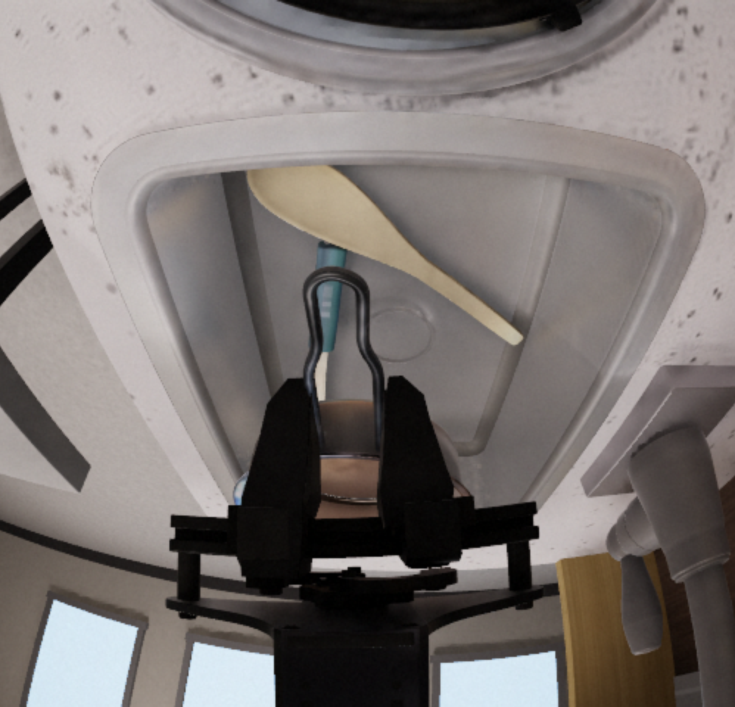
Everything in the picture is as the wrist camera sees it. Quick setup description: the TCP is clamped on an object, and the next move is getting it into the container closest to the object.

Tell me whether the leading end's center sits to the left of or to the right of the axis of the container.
left

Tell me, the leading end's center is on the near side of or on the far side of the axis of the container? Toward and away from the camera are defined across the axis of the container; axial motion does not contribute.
far side

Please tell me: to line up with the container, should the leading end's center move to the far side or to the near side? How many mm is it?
7 mm to the near side
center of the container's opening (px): [397, 447]
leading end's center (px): [356, 457]
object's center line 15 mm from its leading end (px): [354, 486]
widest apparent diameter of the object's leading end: 194 px
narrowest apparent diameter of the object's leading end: 103 px
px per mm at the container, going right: 2.3
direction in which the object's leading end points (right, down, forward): [0.09, -0.70, 0.71]

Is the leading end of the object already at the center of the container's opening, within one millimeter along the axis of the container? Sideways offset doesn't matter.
yes
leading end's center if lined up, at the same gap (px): [397, 448]
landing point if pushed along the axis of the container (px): [356, 456]
